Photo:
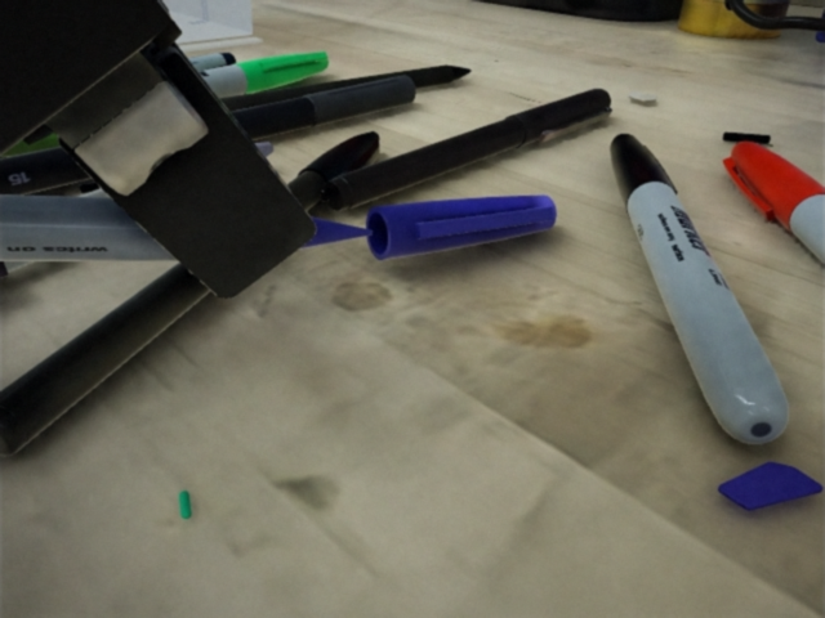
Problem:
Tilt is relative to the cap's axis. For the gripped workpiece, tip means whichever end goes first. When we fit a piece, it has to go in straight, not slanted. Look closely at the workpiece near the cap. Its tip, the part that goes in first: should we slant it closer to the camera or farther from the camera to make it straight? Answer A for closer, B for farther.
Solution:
B
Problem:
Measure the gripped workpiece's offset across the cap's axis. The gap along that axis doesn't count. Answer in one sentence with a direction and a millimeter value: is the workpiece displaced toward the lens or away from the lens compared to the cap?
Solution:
It is displaced 6 mm toward the lens.
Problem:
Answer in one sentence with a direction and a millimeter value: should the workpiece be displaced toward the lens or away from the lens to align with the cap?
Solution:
It should be displaced 6 mm away from the lens.
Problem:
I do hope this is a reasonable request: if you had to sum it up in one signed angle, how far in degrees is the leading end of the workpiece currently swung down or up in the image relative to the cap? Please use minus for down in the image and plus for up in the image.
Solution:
-7°
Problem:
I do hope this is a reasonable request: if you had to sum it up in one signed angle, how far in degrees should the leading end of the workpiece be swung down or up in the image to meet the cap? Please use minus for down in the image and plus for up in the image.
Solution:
+7°
